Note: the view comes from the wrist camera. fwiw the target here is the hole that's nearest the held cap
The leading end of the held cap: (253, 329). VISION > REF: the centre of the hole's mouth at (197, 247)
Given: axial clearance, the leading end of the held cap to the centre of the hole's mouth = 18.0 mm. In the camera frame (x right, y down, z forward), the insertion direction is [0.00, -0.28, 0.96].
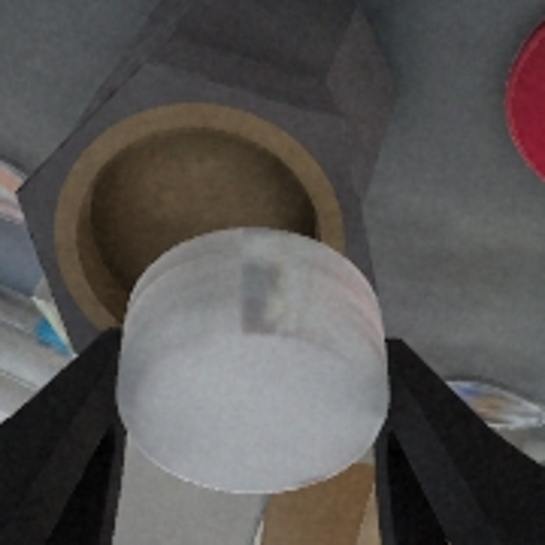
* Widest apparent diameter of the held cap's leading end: 252 px
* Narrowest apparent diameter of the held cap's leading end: 190 px
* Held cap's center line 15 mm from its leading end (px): (252, 394)
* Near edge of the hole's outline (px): (208, 127)
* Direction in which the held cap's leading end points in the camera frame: [0.00, -0.45, 0.89]
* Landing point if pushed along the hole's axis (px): (254, 281)
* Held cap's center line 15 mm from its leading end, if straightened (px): (252, 380)
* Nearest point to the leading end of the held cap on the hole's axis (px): (188, 292)
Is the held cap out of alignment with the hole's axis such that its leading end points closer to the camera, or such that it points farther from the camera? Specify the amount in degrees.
11° closer
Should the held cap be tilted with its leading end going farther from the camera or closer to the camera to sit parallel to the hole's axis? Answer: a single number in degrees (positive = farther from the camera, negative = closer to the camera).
+11
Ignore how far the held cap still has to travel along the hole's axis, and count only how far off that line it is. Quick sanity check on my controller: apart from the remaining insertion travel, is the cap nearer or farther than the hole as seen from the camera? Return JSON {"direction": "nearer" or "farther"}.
{"direction": "farther"}
